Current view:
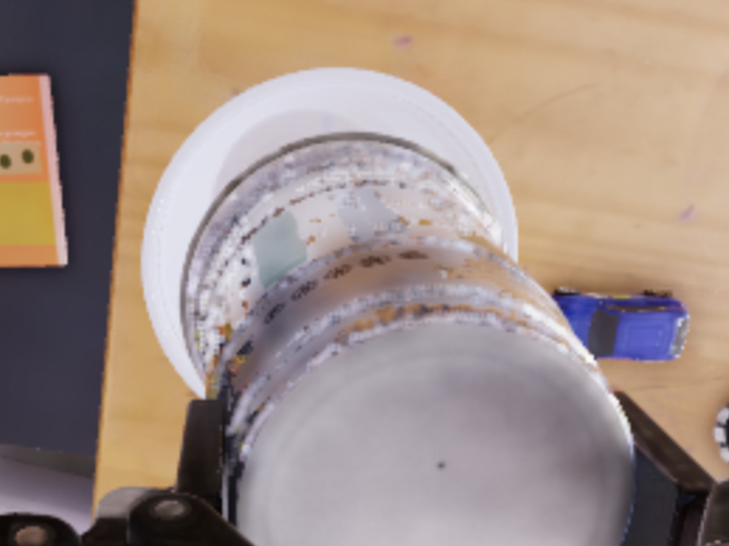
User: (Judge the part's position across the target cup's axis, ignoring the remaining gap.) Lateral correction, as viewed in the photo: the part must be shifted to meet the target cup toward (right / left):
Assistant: Left
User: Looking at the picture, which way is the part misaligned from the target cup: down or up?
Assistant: Down
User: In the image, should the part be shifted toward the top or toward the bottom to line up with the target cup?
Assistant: Toward the top
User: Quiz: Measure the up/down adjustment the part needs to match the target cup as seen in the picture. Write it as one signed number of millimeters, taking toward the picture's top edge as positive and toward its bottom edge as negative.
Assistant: +5.1 mm
